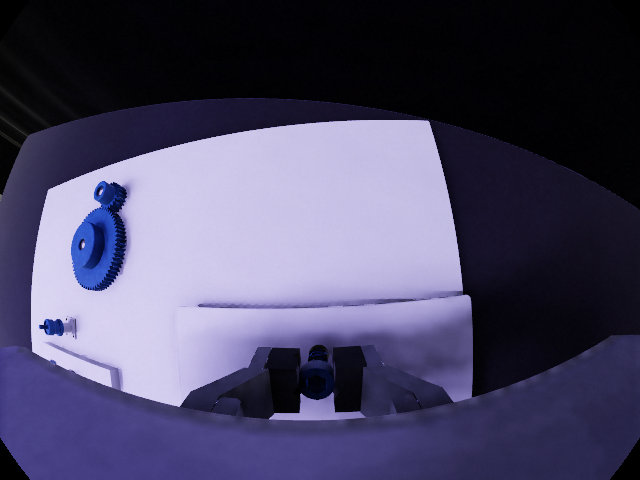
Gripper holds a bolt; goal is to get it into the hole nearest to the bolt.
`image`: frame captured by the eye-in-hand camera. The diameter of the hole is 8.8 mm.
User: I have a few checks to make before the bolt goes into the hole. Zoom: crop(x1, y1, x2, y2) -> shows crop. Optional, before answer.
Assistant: crop(270, 300, 370, 400)
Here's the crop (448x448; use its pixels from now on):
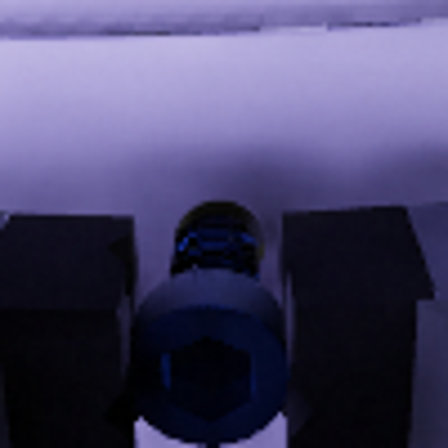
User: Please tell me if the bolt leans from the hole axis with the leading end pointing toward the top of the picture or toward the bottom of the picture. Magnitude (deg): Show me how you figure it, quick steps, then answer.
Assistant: Leading end at (215, 250)
20 mm back along its center line: (210, 335)
If it were straight, that would be at (193, 299)
The difference has a component of 36.6 px toward the bottom of the picture
At about 11.71 px/mm, that's 36.6 / 11.71 = 3.1 mm
Its rear end leans asin(3.1 / 20) = 9° that way, so its leading end points toward the top of the picture
Final answer: 9 deg up
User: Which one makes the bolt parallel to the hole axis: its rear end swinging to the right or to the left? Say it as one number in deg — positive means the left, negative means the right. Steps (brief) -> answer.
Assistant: Leading end at (215, 250)
20 mm back along its center line: (210, 335)
If it were straight, that would be at (193, 299)
The difference has a component of 16.4 px to the right
At about 12.59 px/mm, that's 16.4 / 12.59 = 1.3 mm
Its rear end leans asin(1.3 / 20) = 4° that way, so its leading end points to the left
Final answer: 4
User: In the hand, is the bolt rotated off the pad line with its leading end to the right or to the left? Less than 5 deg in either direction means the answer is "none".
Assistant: none
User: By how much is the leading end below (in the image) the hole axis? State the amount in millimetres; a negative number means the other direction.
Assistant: -0.4
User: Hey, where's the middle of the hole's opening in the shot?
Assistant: (219, 243)
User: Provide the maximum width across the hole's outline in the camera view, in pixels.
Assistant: 89
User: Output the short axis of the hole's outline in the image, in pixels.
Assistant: 83
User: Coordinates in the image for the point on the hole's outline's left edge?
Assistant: (175, 242)
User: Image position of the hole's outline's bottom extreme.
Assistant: (219, 285)
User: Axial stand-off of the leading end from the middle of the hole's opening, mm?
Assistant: Unclear when looking along the axis: about 0 to 12 mm. A look from the side would help.
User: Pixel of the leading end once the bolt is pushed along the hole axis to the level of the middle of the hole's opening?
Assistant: (220, 239)
